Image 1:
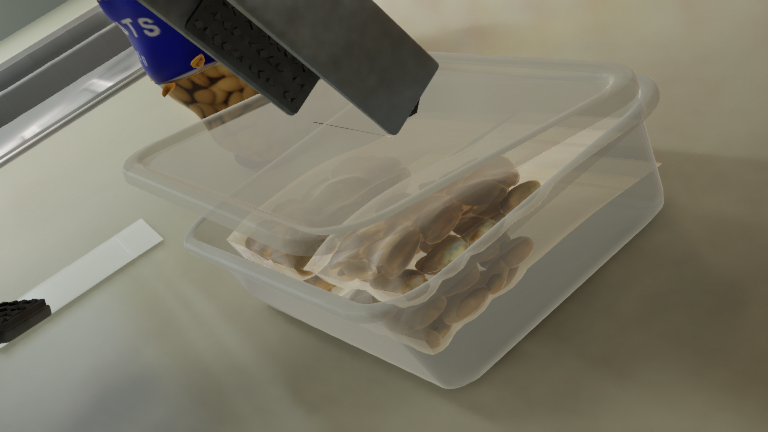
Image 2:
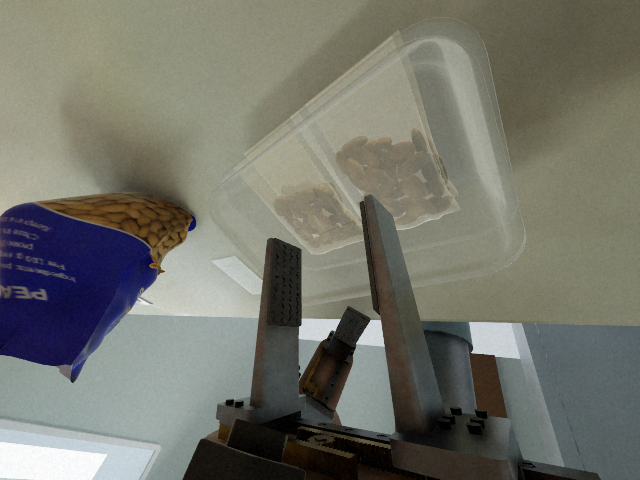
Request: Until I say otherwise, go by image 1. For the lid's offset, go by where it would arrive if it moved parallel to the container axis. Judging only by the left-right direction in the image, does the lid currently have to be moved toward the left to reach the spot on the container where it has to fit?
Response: No

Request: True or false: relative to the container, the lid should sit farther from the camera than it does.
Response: False

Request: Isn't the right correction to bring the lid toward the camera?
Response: Yes

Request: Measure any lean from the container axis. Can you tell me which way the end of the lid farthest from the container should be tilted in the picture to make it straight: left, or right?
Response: Left

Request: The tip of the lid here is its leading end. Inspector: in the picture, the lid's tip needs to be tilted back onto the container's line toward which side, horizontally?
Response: Right

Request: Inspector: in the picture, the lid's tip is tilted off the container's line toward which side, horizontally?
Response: Left
